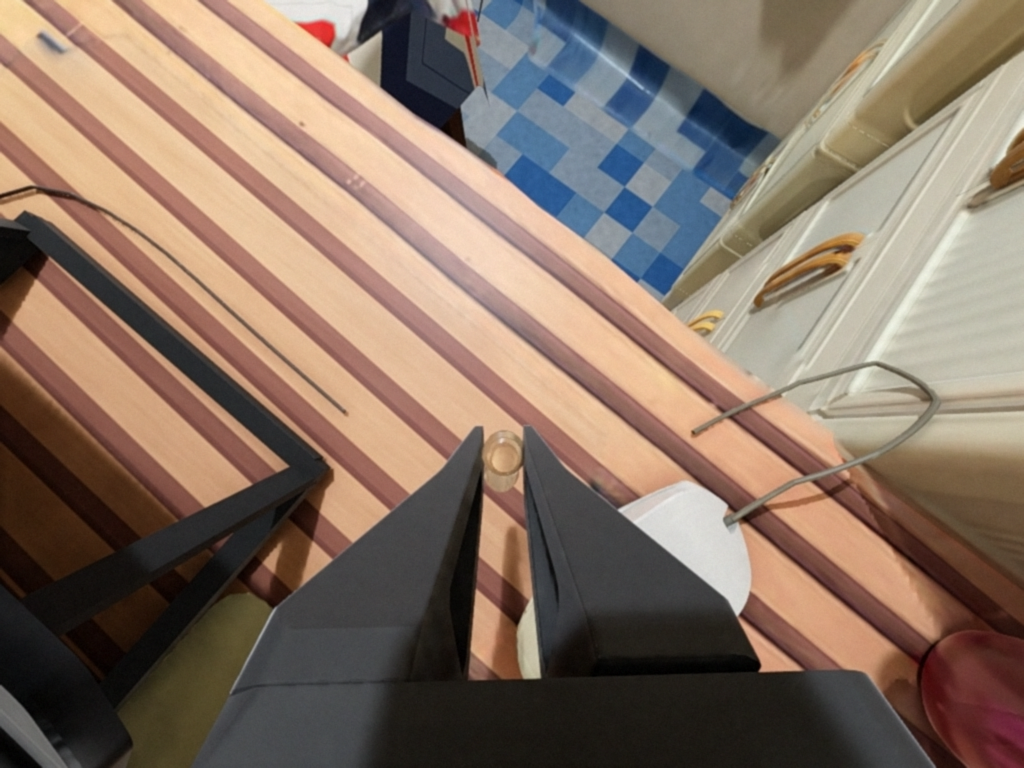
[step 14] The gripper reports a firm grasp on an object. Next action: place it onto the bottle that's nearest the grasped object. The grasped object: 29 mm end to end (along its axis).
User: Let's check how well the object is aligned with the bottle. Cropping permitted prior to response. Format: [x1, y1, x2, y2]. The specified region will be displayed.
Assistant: [420, 390, 550, 520]
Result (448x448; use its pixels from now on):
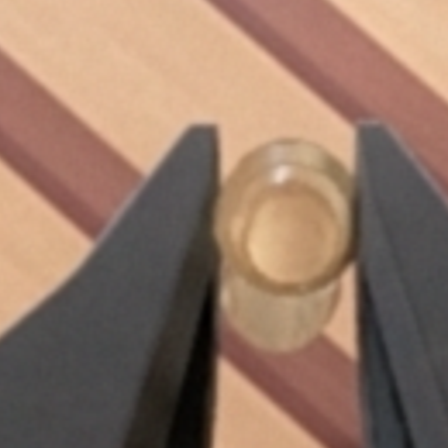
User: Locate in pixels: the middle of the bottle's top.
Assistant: [279, 300]
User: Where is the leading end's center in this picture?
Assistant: [289, 206]
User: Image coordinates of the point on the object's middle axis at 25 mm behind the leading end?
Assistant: [290, 234]
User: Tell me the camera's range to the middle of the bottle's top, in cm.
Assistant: 12.4 cm
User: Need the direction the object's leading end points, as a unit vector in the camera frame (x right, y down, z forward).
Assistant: [-0.03, 0.11, 0.99]
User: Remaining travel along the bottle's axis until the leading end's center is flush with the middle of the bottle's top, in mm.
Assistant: Unclear when looking along the axis: about 0 to 7 mm. A look from the side would settle it.
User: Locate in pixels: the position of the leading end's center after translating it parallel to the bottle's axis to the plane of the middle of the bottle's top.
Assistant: [289, 204]
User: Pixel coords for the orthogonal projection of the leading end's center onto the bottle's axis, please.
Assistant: [279, 303]
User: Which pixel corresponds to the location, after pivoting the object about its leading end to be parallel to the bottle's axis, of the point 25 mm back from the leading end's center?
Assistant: [285, 229]
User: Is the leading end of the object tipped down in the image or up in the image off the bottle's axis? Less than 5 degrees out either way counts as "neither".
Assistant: neither
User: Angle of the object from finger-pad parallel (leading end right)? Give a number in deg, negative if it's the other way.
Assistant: 0
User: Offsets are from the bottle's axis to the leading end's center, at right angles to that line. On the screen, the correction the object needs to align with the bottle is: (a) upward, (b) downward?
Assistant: (b) downward
